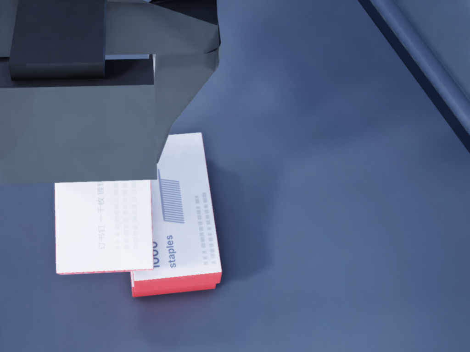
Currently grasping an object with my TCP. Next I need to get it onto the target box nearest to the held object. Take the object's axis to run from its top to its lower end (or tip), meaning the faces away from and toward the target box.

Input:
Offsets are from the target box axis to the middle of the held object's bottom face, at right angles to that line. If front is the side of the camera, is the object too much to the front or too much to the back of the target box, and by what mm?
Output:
Too much to the front, 3.5 mm.
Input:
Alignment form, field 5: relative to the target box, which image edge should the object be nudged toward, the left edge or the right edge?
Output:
Right edge
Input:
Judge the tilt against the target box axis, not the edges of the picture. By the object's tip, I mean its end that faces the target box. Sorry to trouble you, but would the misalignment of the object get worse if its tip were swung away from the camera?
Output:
Yes
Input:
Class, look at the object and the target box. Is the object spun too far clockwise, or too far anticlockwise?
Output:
clockwise
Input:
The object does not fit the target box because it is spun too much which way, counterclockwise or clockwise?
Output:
clockwise
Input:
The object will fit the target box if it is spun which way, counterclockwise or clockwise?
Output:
counterclockwise
